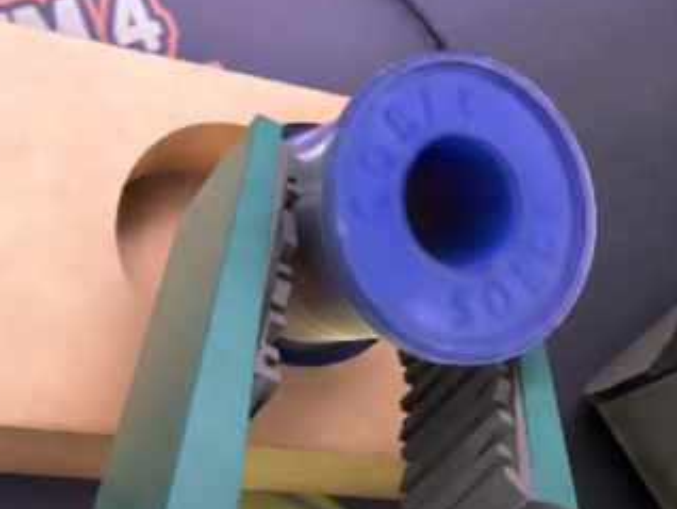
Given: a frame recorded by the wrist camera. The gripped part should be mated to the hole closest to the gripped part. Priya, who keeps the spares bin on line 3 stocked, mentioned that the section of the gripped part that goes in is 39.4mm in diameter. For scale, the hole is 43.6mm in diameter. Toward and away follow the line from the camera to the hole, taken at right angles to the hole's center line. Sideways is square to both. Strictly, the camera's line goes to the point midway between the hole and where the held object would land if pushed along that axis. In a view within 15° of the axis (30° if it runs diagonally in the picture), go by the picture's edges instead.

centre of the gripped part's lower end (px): [305, 243]
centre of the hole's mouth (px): [234, 234]
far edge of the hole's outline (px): [311, 169]
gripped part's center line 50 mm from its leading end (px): [456, 199]
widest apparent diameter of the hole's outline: 245 px
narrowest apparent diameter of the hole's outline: 217 px
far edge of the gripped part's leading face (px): [387, 174]
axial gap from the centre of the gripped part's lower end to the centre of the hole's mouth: 17 mm
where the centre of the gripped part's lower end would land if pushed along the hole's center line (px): [264, 277]

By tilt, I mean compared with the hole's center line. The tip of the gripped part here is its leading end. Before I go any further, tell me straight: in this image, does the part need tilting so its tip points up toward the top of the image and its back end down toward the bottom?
No

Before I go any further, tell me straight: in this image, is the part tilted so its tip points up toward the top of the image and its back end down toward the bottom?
Yes

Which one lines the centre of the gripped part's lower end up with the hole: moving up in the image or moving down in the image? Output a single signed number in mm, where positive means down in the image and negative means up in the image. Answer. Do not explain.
-9

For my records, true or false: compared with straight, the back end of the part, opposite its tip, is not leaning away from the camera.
True

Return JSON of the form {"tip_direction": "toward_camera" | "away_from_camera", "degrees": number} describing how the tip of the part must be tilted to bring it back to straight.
{"tip_direction": "toward_camera", "degrees": 11}
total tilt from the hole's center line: 14 degrees
